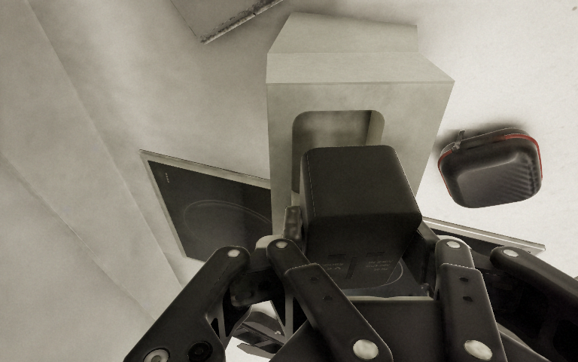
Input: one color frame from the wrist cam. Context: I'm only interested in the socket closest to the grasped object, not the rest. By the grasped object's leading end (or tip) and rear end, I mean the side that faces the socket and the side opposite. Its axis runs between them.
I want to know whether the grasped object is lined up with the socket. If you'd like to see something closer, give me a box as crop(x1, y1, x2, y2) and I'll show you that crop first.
crop(200, 80, 450, 330)
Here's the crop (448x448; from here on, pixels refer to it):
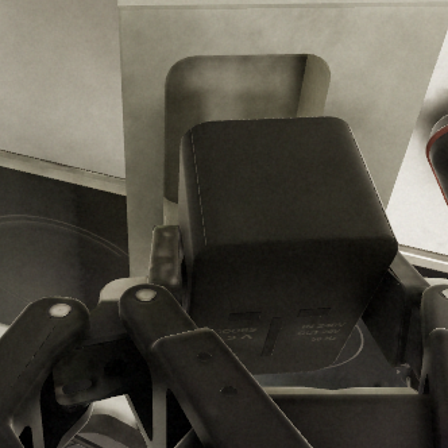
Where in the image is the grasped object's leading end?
(252, 205)
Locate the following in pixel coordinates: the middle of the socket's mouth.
(238, 162)
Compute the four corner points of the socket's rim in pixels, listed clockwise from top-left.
(165, 55), (336, 53), (294, 244), (163, 247)
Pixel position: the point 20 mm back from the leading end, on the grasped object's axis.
(263, 257)
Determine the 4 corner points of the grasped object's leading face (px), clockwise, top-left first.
(180, 120), (357, 113), (303, 266), (175, 272)
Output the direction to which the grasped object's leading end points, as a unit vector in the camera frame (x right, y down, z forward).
[-0.05, -0.75, 0.66]
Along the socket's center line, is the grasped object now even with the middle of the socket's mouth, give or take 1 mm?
no
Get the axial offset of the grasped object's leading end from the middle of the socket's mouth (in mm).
13
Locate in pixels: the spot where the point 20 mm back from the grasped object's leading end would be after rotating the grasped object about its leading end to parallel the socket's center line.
(264, 250)
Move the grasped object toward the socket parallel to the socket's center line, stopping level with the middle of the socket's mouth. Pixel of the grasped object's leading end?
(245, 180)
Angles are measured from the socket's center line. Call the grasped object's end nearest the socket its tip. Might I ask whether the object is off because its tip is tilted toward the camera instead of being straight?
Yes
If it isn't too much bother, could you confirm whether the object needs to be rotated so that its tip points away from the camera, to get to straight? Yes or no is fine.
Yes
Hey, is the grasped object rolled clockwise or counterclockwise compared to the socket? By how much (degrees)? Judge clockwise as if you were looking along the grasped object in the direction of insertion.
1° counterclockwise
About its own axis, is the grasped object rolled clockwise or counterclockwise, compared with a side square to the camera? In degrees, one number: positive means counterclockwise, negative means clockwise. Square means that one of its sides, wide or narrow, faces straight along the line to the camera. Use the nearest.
-14
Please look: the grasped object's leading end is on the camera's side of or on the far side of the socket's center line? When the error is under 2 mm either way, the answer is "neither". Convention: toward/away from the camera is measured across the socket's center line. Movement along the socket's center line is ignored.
far side
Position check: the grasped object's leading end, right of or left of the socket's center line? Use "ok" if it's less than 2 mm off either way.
ok
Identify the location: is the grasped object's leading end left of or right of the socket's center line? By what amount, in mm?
1 mm right
